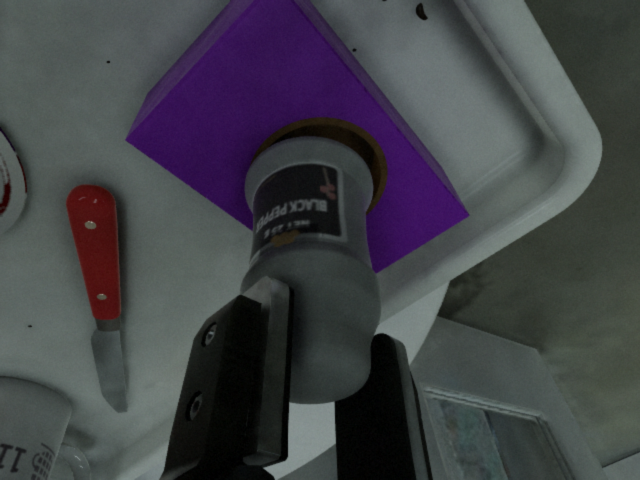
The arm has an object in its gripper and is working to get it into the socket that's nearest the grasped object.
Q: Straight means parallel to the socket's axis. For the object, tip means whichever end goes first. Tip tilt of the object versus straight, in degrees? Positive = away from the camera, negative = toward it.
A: -4°
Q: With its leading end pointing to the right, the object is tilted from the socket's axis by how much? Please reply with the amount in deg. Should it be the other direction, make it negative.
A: 5
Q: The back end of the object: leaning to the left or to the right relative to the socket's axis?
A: left
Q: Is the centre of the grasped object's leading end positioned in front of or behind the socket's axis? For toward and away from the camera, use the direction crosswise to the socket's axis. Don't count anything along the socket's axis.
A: in front
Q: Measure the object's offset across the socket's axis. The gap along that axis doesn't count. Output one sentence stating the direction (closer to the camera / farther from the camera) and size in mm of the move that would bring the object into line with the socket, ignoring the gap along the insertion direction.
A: Move it 1.0 mm farther from the camera.
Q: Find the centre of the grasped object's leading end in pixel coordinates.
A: [309, 188]
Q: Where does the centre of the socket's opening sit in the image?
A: [318, 182]
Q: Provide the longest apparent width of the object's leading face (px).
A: 127 px
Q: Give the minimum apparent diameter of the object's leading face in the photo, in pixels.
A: 97 px
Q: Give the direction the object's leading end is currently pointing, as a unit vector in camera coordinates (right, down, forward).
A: [-0.03, -0.74, 0.68]
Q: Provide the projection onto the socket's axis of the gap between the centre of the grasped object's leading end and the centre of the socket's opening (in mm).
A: 4.3 mm
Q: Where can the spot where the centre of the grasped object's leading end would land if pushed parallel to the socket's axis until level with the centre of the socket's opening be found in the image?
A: [308, 181]
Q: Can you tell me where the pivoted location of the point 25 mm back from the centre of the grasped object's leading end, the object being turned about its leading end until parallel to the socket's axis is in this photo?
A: [315, 236]
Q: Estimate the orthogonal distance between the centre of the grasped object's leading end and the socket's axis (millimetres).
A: 3.8 mm
